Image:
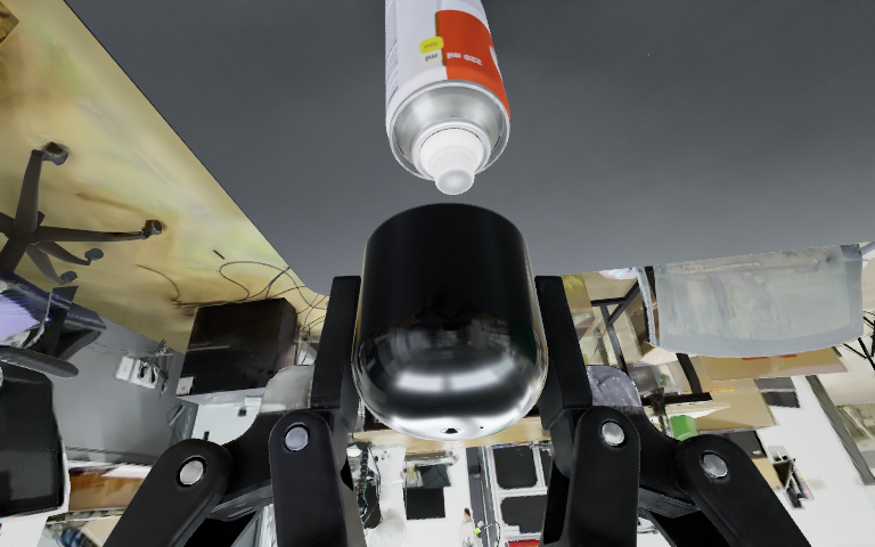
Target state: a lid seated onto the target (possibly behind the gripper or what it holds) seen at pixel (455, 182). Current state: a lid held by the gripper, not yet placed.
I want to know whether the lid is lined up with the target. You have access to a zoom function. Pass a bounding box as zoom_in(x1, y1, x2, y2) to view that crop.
zoom_in(310, 120, 640, 450)
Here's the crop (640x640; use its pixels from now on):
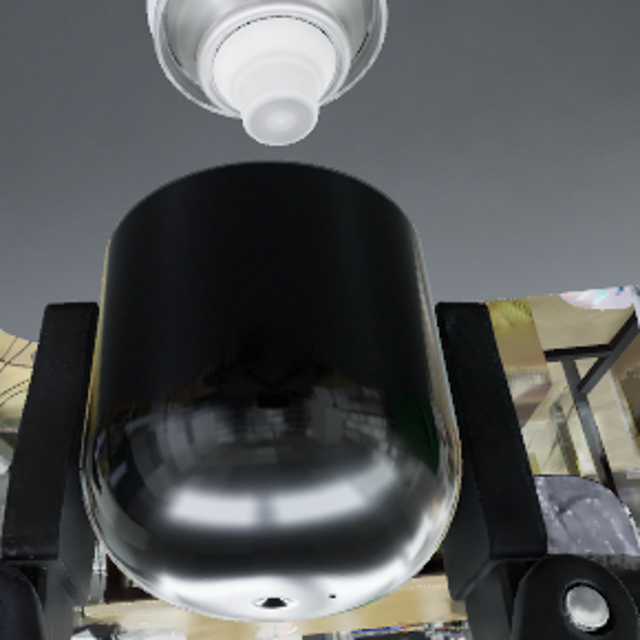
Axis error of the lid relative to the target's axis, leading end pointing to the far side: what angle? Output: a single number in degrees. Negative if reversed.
7
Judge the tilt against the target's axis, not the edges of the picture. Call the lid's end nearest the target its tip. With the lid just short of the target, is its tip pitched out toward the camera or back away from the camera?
Back away from the camera
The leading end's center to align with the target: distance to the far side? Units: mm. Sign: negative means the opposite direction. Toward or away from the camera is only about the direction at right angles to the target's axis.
4.0
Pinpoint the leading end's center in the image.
(263, 277)
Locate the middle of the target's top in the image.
(281, 121)
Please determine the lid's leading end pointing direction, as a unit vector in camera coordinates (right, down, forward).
[-0.01, -0.80, 0.60]
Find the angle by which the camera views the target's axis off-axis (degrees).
47°
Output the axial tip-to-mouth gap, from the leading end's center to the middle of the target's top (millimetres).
38.0 mm
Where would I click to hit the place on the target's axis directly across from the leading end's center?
(301, 285)
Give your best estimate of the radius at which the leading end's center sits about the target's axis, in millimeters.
7.5 mm
